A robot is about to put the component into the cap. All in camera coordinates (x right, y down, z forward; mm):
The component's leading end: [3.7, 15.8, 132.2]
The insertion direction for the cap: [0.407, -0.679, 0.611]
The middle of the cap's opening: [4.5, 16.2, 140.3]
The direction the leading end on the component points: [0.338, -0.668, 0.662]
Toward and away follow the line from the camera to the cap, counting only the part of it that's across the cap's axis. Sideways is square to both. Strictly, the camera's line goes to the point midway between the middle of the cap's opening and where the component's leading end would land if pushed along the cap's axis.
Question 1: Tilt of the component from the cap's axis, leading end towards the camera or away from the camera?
away
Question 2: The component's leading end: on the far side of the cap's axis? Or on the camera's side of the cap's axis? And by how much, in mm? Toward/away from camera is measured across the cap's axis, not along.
6.4 mm to the camera's side
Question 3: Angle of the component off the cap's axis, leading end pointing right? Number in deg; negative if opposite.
-3
